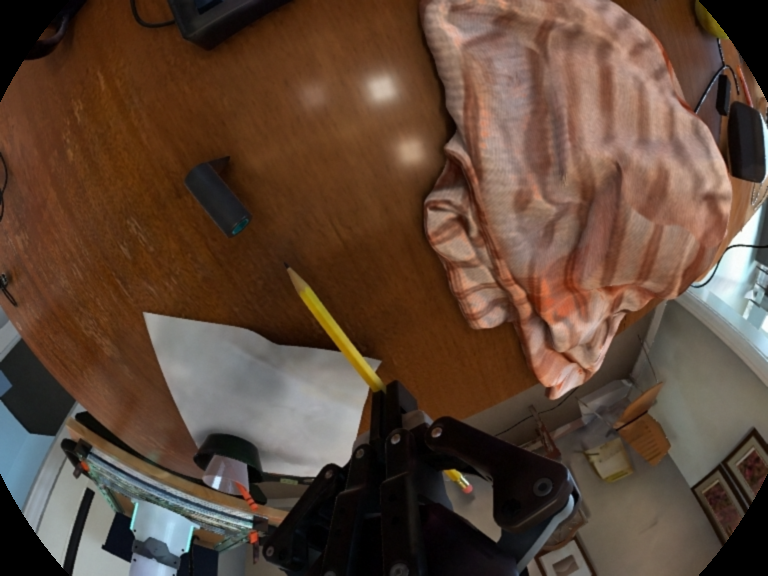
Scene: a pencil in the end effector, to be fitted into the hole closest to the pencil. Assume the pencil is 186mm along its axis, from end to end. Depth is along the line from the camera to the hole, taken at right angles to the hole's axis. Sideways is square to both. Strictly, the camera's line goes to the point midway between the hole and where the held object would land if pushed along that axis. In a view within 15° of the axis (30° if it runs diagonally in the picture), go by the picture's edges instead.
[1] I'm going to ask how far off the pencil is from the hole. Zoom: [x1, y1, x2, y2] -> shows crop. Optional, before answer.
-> [170, 210, 300, 340]
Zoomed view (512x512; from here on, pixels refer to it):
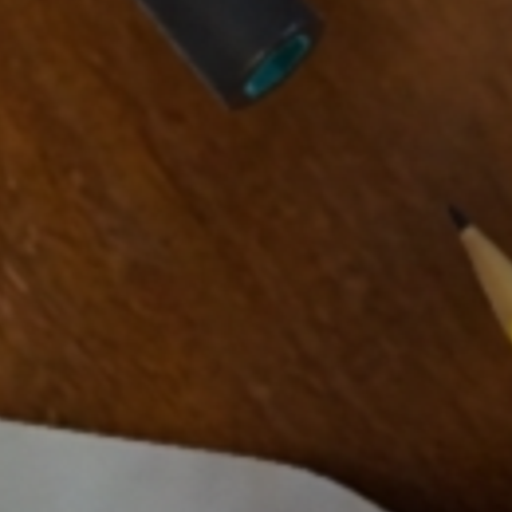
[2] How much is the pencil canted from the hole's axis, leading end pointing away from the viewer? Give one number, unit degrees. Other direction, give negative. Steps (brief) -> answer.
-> If it were straight, the pencil would be seen about 85° from end-on
It's seen about 79° from end-on
Its rear end leans 85 - 79 = 6° toward the viewer, so its leading end points away from the viewer
Answer: 6
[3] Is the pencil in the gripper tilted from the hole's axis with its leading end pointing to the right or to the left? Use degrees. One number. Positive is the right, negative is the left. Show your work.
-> Leading end at (447, 203)
10 mm back along its center line: (490, 264)
If it were straight, that would be at (498, 258)
The difference has a component of 10.0 px to the left
At about 7.57 px/mm, that's 10.0 / 7.57 = 1.3 mm
Its rear end leans asin(1.3 / 10) = 7° that way, so its leading end points to the right
Answer: 7
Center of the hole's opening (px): (277, 66)
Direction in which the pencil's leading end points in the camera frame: [-0.58, -0.81, -0.08]
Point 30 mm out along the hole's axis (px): (424, 231)
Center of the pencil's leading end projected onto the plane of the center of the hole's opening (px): (306, 43)
